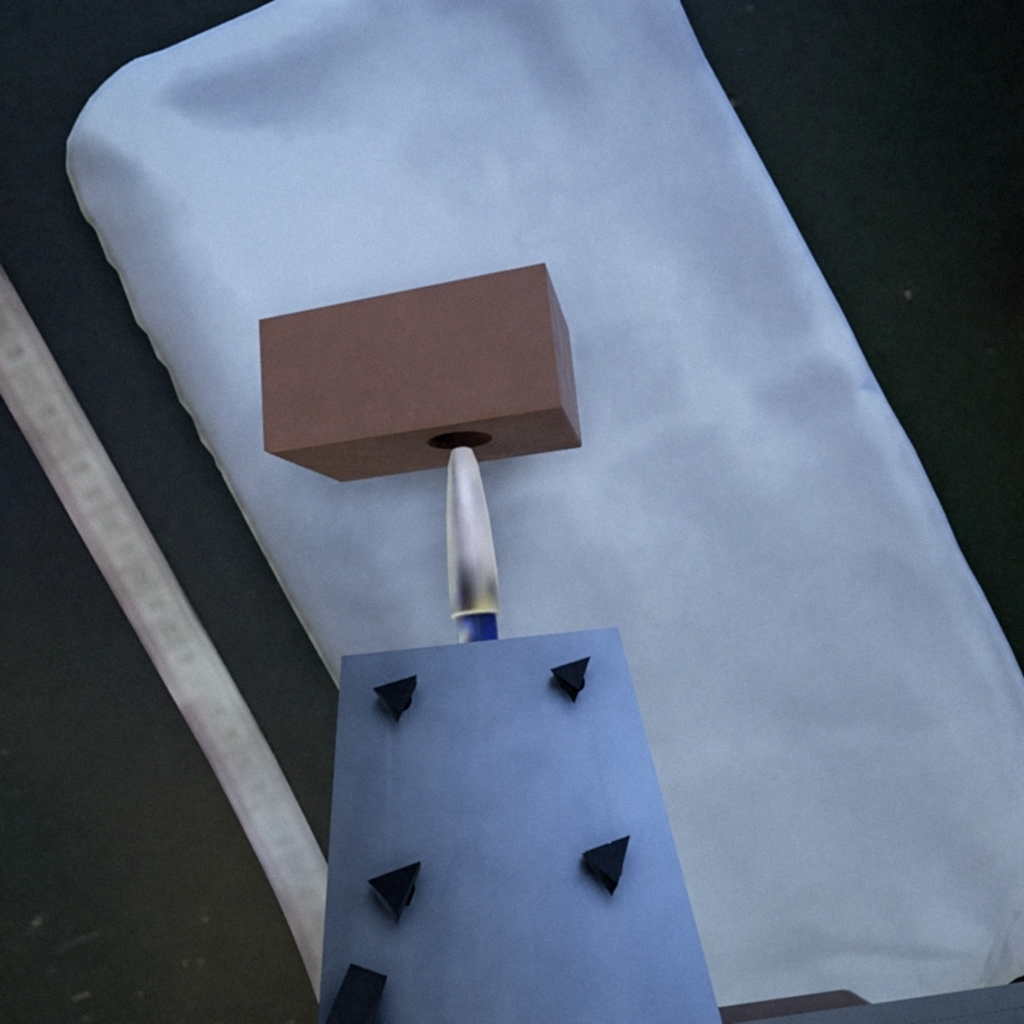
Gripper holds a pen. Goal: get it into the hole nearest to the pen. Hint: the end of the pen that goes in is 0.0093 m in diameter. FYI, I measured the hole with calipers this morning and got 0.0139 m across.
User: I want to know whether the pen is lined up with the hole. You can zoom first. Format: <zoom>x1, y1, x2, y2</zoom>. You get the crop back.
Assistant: <zoom>360, 380, 570, 590</zoom>
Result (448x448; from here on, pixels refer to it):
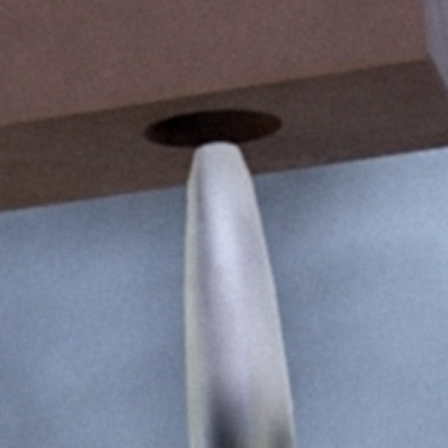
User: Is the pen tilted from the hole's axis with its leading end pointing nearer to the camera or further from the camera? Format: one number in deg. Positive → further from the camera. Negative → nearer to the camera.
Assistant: +7.6
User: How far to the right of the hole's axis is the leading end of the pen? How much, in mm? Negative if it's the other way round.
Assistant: 0
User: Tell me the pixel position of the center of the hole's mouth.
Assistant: (213, 129)
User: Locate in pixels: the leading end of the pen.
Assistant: (216, 147)
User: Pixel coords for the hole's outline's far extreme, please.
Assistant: (214, 147)
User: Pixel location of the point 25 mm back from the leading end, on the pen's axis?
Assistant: (238, 389)
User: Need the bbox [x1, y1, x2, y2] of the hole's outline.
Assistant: [142, 109, 282, 148]
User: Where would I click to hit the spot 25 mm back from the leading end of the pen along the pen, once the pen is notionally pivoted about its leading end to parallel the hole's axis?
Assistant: (238, 394)
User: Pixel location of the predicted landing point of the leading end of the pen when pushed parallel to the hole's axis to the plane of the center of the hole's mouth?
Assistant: (215, 133)
